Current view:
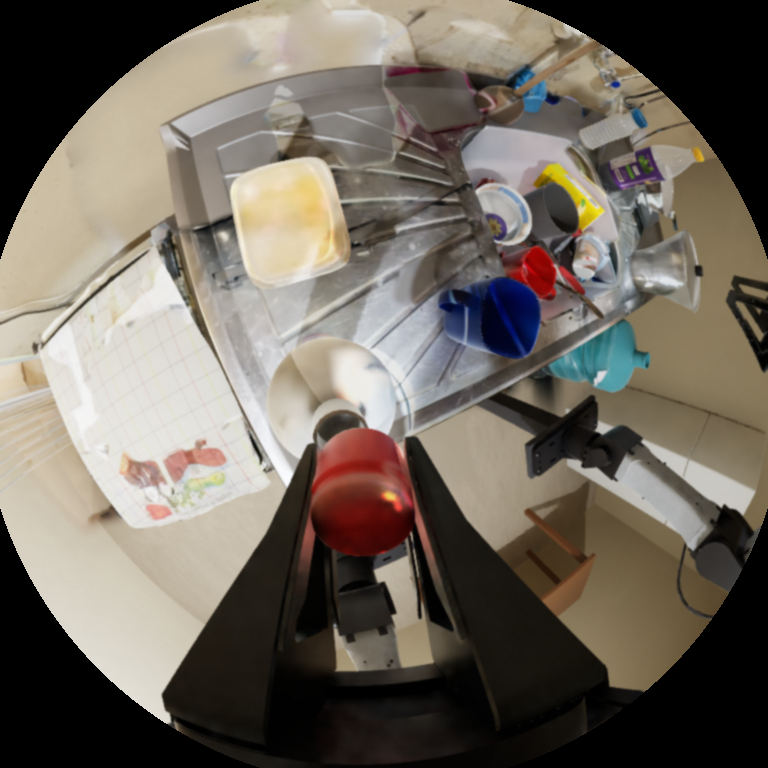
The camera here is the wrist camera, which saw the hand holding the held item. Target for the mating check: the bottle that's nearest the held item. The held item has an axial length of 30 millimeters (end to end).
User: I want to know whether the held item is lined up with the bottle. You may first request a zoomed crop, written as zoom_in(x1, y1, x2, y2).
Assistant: zoom_in(260, 360, 480, 580)
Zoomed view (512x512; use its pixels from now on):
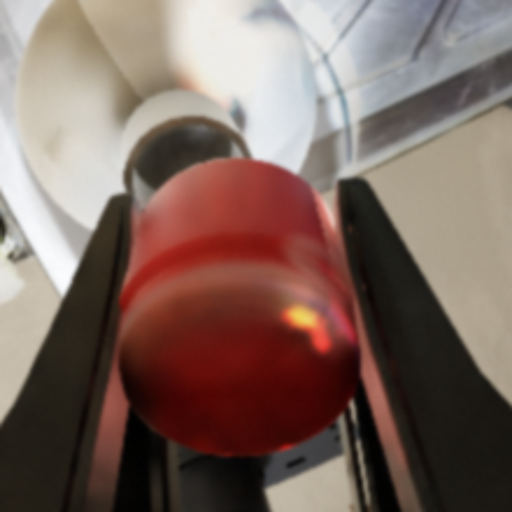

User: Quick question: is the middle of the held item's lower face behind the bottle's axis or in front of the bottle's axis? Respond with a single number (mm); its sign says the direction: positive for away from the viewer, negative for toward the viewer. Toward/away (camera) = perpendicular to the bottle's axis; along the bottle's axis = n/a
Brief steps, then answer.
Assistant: Leading end at [237, 244], bottle at [190, 178]
Gap along the axis ≈ 20.9 mm
Pushed straight on, it lands at [213, 185]
Its miss has a component of 14.2 px away from the viewer
Scale that way ≈ 5.36 px/mm
Offset = 14.2 / 5.36 = 2.6 mm
So: 2.6

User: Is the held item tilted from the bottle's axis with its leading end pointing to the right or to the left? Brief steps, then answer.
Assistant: Leading end at [237, 244]
30 mm back along its center line: [241, 389]
If it were straight, that would be at [294, 380]
The difference has a component of 52.7 px to the left
At about 9.81 px/mm, that's 52.7 / 9.81 = 5.4 mm
Its rear end leans asin(5.4 / 30) = 10° that way, so its leading end points to the right
So: Right
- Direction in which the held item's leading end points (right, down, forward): [-0.08, -0.24, 0.97]
